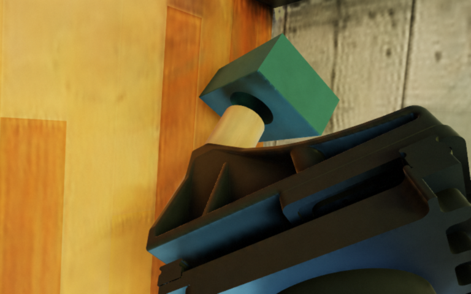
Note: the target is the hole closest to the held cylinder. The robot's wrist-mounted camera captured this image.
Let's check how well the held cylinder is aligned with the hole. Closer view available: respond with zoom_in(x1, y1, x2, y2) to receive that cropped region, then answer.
zoom_in(210, 60, 310, 160)
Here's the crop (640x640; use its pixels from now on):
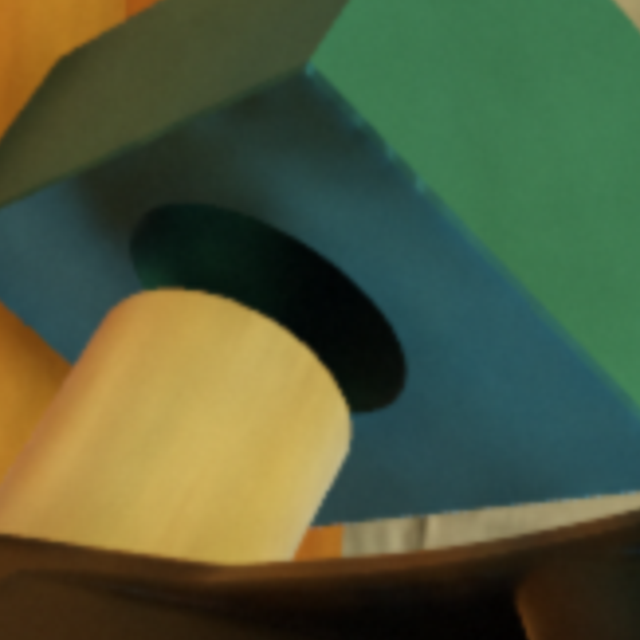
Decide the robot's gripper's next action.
Swing the held cylinder's back end 2° left and 10° to the far side, pivoting on its leading end. Then slide it straight in.
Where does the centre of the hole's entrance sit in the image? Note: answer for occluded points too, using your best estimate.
(265, 313)
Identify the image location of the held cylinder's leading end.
(225, 386)
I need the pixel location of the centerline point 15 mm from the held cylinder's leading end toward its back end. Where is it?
(164, 493)
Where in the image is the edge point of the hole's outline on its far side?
(228, 371)
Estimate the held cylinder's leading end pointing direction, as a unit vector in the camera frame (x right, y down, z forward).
[0.42, -0.76, 0.50]
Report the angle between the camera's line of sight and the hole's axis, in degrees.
62°
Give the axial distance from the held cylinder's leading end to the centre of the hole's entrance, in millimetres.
9.9 mm
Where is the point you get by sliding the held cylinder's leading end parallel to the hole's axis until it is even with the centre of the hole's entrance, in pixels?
(270, 315)
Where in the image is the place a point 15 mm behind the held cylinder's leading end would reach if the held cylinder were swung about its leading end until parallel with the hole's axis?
(153, 499)
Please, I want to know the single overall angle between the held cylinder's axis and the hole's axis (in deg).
10°
